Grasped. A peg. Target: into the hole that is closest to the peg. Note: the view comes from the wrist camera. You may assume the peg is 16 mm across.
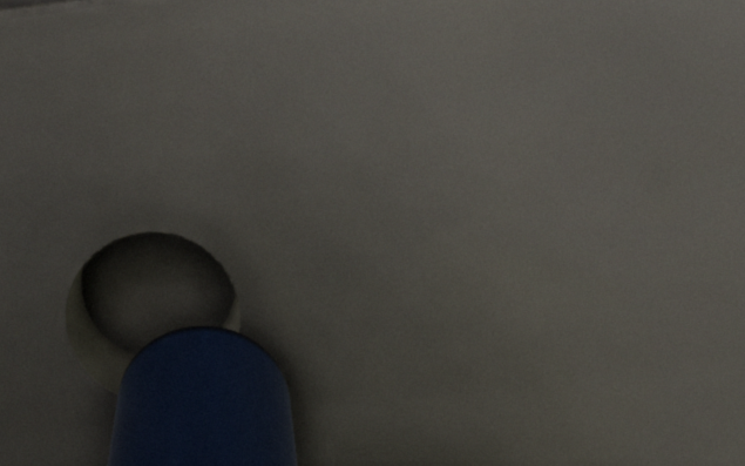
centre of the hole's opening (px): (152, 317)
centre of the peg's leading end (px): (203, 400)
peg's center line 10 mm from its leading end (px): (202, 463)
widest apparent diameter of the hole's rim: 173 px
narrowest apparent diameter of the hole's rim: 167 px
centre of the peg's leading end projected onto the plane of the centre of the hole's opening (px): (203, 382)
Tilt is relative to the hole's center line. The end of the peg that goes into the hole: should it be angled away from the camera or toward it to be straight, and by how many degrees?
Away from the camera, 11°
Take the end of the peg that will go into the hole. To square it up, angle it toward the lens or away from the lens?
Away from the lens
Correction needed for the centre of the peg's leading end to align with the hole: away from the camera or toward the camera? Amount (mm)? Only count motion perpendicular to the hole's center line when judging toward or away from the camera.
toward, 6.1 mm
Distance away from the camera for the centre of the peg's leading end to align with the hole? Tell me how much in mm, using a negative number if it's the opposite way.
-6.1
